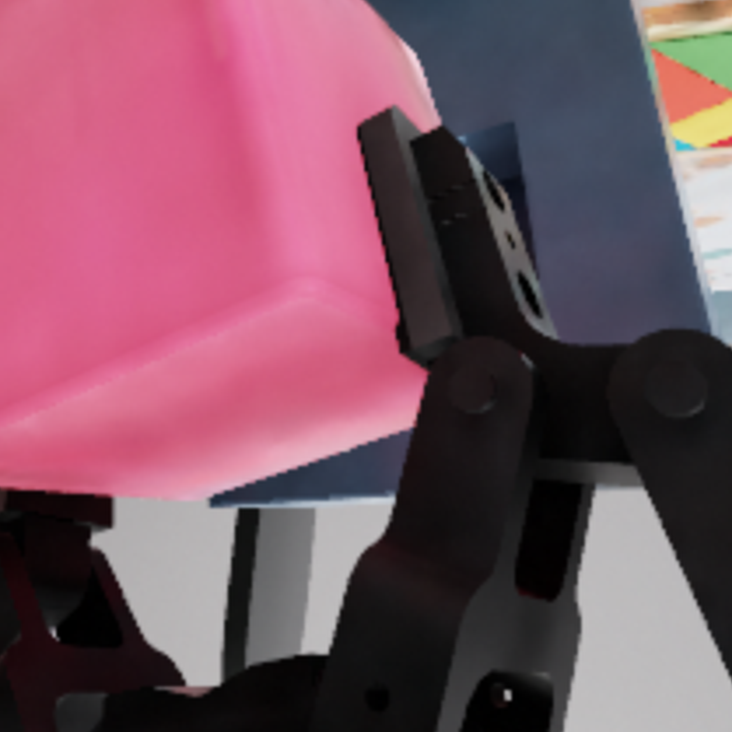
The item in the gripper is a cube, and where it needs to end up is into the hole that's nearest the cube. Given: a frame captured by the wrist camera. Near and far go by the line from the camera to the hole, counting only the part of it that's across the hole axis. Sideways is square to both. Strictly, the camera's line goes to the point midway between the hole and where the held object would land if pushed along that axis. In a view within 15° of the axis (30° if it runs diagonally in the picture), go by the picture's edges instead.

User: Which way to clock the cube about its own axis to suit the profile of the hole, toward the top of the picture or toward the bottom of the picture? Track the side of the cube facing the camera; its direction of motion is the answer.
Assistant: down
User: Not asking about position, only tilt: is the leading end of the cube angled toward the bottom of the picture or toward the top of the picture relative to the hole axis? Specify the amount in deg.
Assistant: down, 2°
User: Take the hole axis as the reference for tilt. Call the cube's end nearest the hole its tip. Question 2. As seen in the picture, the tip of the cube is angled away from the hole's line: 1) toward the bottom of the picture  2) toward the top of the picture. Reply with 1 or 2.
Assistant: 1
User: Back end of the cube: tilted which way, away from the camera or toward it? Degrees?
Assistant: Away from the camera, 2°
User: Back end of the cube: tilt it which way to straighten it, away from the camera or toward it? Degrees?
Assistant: Toward the camera, 2°
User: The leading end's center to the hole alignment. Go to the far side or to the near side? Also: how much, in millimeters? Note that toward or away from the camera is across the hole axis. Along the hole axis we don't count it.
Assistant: far side, 17.9 mm
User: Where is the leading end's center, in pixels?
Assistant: (306, 276)
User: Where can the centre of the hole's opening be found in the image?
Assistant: (403, 270)
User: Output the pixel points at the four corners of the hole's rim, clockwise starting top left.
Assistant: (285, 187), (513, 120), (558, 380), (298, 412)
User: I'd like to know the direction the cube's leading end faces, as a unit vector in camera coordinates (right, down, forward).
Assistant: [0.56, 0.31, 0.77]
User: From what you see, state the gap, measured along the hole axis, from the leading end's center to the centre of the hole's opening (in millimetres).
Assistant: 70.6 mm
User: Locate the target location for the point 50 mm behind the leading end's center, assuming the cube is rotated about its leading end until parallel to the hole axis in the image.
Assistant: (145, 200)
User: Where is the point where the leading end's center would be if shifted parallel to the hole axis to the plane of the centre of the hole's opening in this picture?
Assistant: (434, 337)
